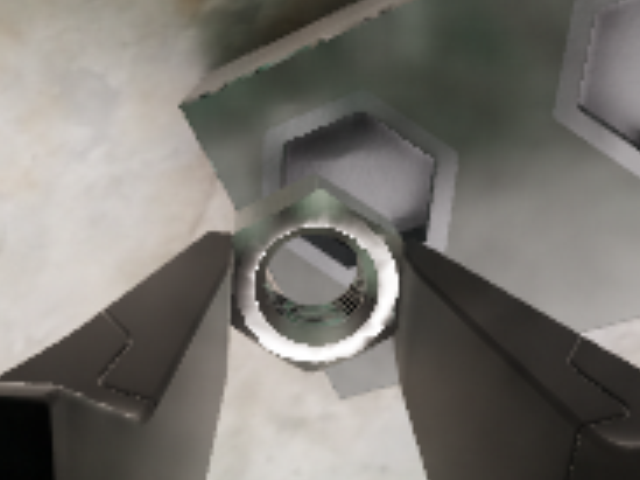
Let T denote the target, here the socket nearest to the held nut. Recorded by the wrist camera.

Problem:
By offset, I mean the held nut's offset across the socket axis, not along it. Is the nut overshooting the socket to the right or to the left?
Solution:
left

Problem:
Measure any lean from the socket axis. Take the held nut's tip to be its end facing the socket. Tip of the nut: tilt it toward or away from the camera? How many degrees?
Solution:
Toward, 12.3°

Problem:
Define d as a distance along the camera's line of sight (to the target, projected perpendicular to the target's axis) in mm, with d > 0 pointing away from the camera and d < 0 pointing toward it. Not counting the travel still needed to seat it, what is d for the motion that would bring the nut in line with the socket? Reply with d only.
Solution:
-1.3

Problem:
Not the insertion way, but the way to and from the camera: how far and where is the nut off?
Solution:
1.3 mm too far from the camera

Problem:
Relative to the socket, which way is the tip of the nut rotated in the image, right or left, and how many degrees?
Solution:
Left, 8.8 degrees

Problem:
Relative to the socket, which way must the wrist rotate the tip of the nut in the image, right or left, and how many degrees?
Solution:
Right, 8.8 degrees
